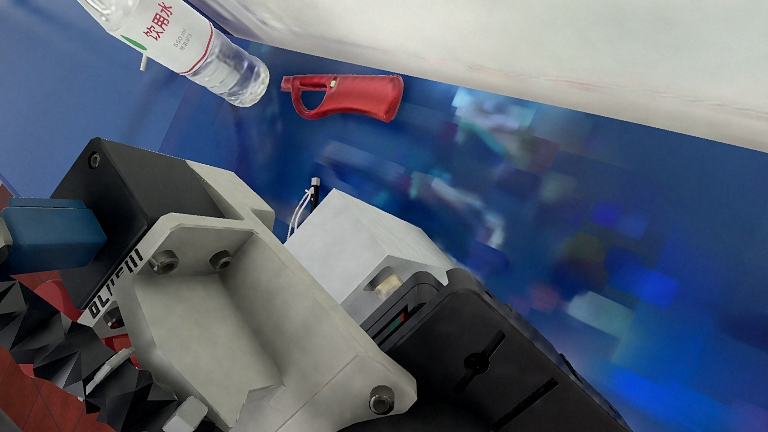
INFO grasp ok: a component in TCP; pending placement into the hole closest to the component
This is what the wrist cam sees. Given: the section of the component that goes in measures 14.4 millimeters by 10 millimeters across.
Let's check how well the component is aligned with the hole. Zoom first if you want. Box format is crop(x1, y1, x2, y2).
crop(330, 230, 430, 330)
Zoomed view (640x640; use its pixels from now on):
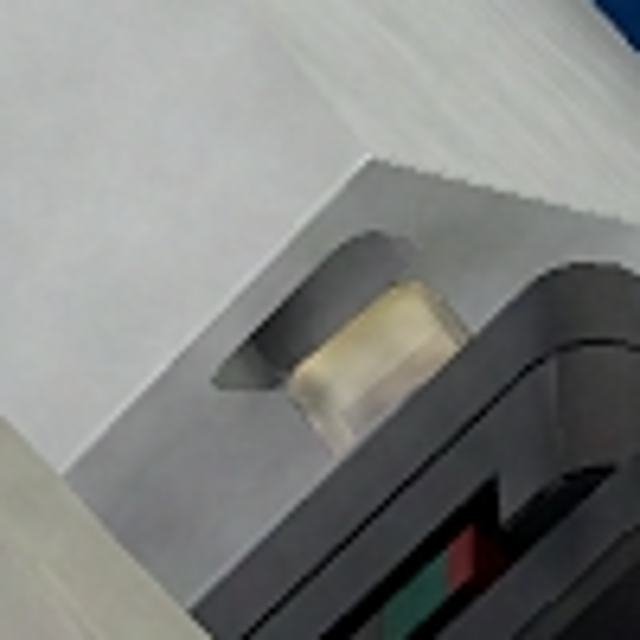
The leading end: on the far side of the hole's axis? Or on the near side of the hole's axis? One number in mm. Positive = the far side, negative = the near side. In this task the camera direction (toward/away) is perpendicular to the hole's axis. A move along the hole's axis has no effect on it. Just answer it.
2.8
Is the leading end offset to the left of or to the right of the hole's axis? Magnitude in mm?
right, 1.6 mm
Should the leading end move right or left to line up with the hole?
left
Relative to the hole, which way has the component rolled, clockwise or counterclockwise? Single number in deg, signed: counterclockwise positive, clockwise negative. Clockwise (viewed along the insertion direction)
-10.4
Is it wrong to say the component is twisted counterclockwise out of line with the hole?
Yes
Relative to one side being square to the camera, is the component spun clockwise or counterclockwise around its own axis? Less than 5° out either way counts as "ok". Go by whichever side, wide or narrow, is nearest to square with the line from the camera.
counterclockwise
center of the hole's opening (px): [317, 313]
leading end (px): [355, 331]
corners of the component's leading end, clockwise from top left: [271, 378], [402, 266], [435, 287], [310, 394]
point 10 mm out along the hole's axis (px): [389, 407]
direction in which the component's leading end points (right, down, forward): [-0.57, -0.69, 0.45]
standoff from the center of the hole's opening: 2.3 mm
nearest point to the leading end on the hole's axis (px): [333, 334]
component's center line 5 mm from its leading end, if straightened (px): [391, 377]
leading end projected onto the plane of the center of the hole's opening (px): [339, 311]
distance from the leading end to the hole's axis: 3.2 mm
